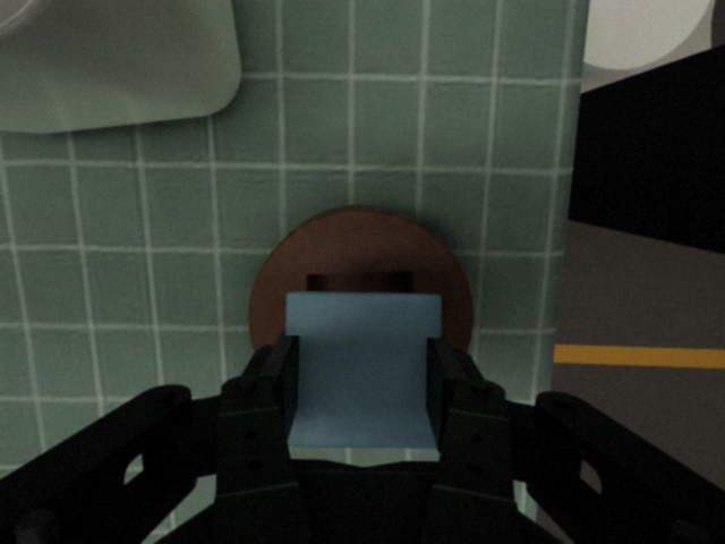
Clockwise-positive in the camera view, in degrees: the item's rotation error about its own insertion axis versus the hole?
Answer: 3°
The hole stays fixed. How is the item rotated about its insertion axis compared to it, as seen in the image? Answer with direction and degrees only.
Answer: clockwise 3 degrees
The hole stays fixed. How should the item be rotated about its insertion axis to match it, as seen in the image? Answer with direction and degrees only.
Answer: counterclockwise 3 degrees
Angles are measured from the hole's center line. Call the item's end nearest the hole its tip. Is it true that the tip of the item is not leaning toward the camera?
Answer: Yes
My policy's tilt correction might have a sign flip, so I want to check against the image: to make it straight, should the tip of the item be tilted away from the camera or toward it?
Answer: The tip should be tilted toward the camera.
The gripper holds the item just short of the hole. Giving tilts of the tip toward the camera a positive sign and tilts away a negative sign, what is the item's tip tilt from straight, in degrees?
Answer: -15°
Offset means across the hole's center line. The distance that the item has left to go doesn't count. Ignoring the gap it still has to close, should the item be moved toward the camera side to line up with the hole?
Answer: No
